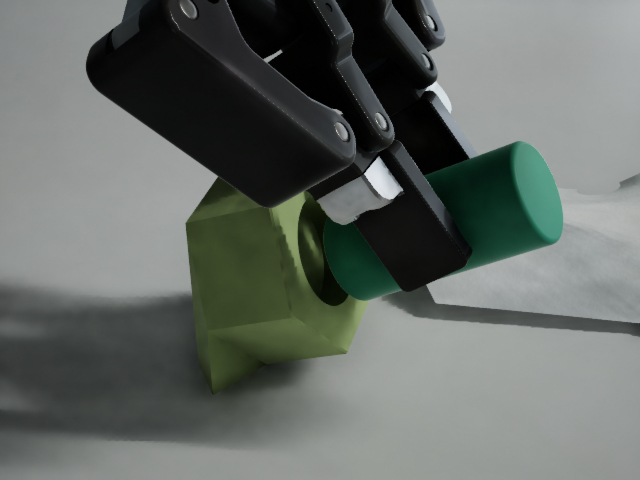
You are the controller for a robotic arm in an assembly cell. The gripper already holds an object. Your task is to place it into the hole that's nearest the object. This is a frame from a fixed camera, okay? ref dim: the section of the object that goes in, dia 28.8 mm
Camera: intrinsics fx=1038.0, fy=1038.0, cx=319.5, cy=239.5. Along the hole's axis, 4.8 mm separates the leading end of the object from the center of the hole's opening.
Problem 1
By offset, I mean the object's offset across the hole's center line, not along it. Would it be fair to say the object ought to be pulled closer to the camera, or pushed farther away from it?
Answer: pulled
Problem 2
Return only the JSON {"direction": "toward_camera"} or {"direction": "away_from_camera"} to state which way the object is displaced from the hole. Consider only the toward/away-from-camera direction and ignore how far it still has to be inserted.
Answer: {"direction": "away_from_camera"}
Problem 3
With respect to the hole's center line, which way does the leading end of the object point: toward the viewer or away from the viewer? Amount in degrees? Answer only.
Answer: 4° away
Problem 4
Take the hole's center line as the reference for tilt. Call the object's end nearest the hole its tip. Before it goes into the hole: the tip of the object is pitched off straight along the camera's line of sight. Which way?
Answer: Away from the lens
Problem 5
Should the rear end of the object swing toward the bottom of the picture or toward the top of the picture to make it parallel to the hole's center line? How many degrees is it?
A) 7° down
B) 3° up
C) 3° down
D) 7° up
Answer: A
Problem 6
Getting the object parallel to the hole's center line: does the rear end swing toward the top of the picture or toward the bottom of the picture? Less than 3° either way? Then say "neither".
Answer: down
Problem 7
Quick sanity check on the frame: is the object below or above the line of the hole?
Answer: Below
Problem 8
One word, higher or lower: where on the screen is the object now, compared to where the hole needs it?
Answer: lower
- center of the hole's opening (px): [327, 249]
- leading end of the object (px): [350, 254]
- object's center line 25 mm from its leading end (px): [422, 230]
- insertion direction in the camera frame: [-0.86, 0.17, 0.48]
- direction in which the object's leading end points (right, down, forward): [-0.80, 0.28, 0.54]
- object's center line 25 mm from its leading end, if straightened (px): [428, 240]
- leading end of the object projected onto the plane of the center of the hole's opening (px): [336, 257]
